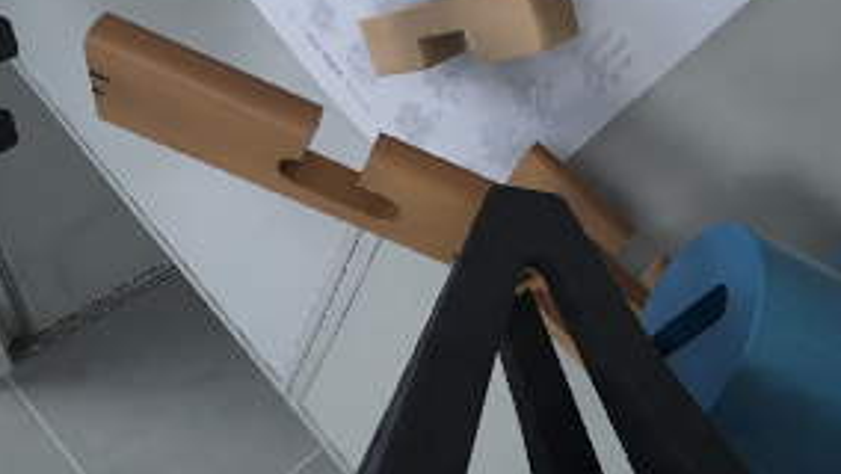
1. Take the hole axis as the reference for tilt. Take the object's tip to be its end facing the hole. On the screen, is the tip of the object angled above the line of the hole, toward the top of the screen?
Yes
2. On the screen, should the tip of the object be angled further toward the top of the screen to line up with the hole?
No
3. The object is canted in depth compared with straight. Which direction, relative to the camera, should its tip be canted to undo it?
Toward the camera
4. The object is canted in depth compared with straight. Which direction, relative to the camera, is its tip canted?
Away from the camera
